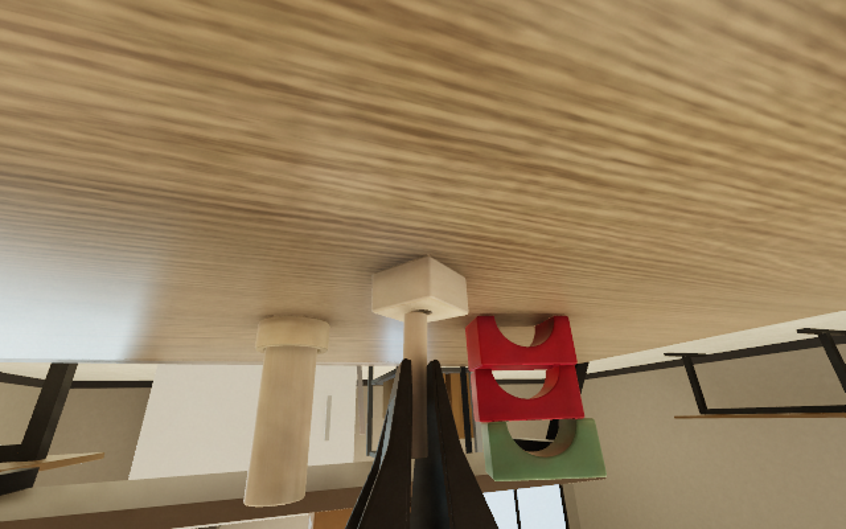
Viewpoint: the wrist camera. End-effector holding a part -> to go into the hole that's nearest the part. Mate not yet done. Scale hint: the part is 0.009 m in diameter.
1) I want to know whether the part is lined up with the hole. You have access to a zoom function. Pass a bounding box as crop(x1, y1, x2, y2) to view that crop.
crop(350, 240, 490, 380)
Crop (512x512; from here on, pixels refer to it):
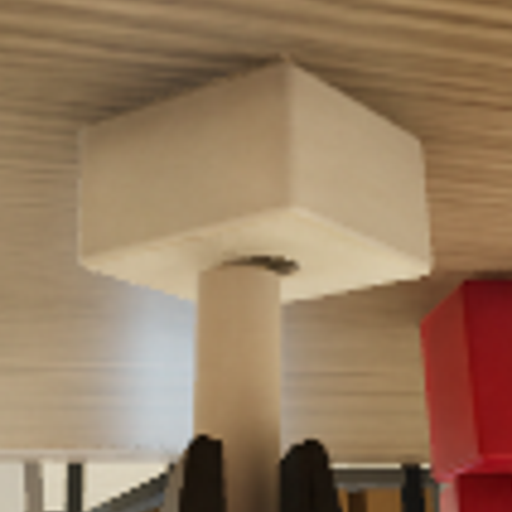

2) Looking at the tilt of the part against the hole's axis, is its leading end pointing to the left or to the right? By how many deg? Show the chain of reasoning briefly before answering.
Leading end at [238, 275]
20 mm back along its center line: [236, 470]
If it were straight, that would be at [243, 470]
The difference has a component of 7.0 px to the left
At about 9.99 px/mm, that's 7.0 / 9.99 = 0.7 mm
Its back end leans asin(0.7 / 20) = 2° that way, so its leading end points to the right
Answer: 2 deg right

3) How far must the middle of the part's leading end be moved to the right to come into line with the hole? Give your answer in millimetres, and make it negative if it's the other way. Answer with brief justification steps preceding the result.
Leading end at [238, 275], hole at [256, 270]
Gap along the axis ≈ 2.1 mm
Pushed straight in, it lands at [237, 256]
Its miss has a component of 17.7 px to the left
Scale that way ≈ 9.17 px/mm
Offset = 17.7 / 9.17 = 1.9 mm
Answer: 1.9

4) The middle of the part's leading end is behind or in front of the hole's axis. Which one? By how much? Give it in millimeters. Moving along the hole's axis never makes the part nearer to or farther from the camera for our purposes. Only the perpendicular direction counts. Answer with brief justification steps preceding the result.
Leading end at [238, 275], hole at [256, 270]
Gap along the axis ≈ 2.1 mm
Pushed straight in, it lands at [237, 256]
Its miss has a component of 14.7 px toward the viewer
Scale that way ≈ 2.5 px/mm
Offset = 14.7 / 2.5 = 5.9 mm
Answer: 5.9 mm in front
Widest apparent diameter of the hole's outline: 86 px
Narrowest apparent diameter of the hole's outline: 23 px
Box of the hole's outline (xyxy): [213, 258, 298, 281]
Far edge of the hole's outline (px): [256, 281]
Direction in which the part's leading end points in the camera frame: [0.00, -0.92, 0.39]
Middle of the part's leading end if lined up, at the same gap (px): [256, 289]
